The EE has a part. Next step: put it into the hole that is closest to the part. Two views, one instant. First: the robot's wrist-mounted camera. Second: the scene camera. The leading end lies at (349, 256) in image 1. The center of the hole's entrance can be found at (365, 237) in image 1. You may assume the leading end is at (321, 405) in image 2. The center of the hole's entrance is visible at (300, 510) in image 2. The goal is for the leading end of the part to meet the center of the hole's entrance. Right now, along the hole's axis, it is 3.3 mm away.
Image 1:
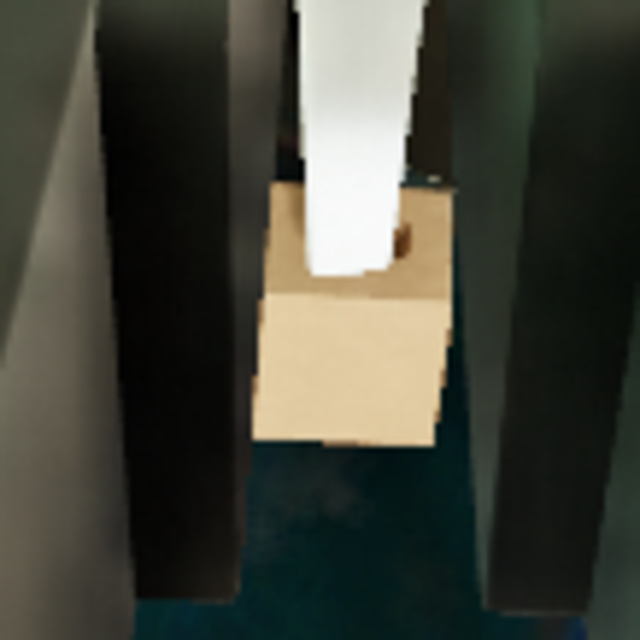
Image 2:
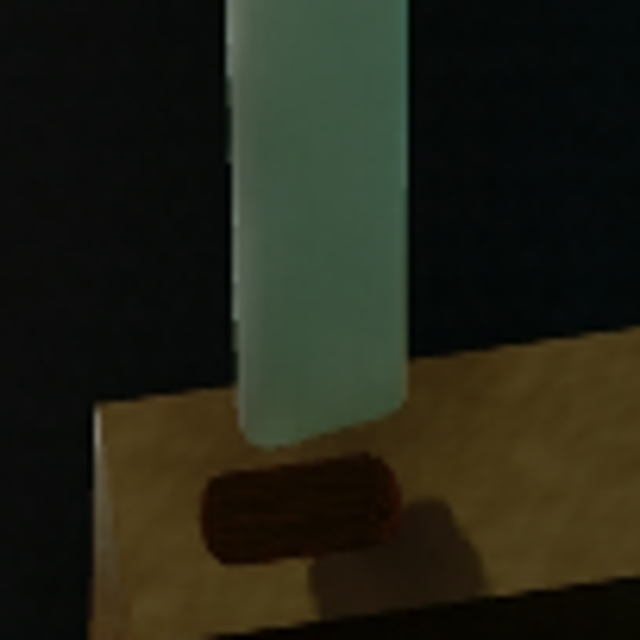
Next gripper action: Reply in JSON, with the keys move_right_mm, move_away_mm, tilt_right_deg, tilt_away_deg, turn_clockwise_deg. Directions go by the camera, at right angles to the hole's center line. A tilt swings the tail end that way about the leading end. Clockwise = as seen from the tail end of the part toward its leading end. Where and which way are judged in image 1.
{"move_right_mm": 1.4, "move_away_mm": 4.1, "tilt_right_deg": 0, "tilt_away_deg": 15, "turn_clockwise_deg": 9}
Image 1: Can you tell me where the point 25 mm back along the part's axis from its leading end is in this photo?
(352, 180)
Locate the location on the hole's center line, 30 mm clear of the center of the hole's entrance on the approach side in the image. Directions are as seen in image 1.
(377, 57)
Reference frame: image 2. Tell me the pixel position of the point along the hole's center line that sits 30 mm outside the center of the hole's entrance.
(316, 337)
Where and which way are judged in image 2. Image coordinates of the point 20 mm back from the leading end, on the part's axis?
(318, 179)
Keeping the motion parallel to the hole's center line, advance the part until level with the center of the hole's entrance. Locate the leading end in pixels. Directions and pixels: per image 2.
(319, 423)
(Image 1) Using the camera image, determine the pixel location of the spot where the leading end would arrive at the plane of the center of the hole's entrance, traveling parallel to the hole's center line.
(348, 274)
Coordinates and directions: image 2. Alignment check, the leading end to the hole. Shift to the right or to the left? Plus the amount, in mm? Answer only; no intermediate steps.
1 mm left
